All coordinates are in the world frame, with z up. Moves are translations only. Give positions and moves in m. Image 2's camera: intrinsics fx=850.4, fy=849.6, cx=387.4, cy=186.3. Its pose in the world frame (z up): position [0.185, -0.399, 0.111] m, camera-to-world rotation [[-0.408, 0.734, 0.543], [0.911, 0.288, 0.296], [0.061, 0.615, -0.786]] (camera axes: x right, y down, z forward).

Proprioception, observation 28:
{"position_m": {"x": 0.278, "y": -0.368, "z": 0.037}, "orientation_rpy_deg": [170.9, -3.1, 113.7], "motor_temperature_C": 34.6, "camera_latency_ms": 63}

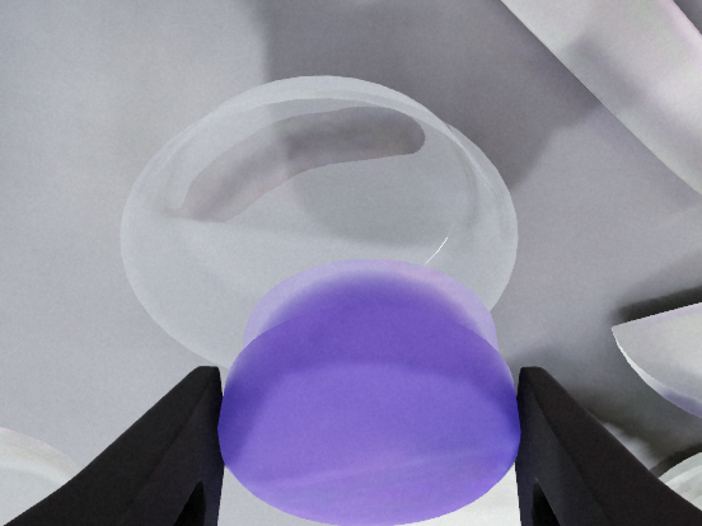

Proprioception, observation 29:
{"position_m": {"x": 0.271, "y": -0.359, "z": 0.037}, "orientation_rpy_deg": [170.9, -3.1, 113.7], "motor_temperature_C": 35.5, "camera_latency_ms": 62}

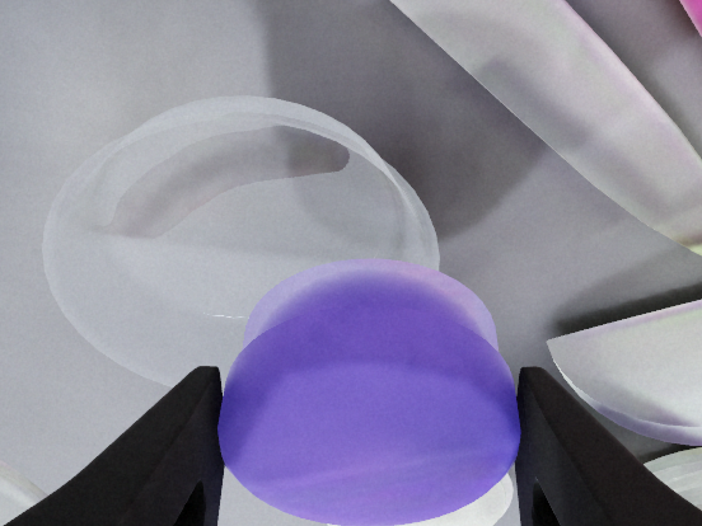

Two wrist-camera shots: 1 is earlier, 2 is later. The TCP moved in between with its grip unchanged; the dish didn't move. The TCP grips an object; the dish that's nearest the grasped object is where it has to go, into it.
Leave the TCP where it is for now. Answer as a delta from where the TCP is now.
{"x": 0.000, "y": 0.000, "z": 0.000}
